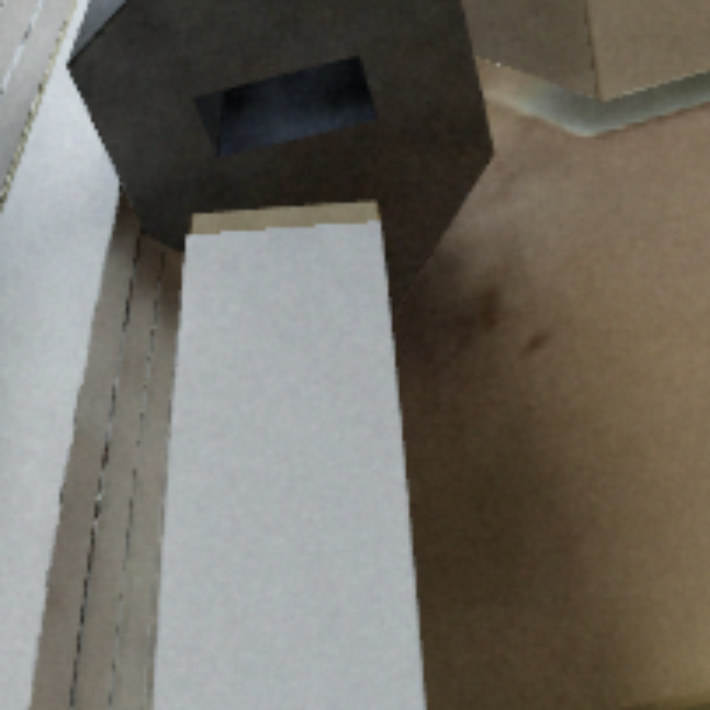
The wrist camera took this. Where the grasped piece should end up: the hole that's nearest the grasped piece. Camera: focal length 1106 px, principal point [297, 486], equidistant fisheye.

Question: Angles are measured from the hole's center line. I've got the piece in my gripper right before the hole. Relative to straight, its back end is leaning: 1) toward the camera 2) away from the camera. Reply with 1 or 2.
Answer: 2

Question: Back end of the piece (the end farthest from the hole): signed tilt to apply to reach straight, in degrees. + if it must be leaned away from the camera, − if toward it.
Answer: -4°

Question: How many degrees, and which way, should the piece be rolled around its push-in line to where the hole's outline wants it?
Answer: 11° counterclockwise.

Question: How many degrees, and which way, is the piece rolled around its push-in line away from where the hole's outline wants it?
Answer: 11° clockwise.

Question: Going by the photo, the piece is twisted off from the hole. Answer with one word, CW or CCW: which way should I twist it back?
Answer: CCW
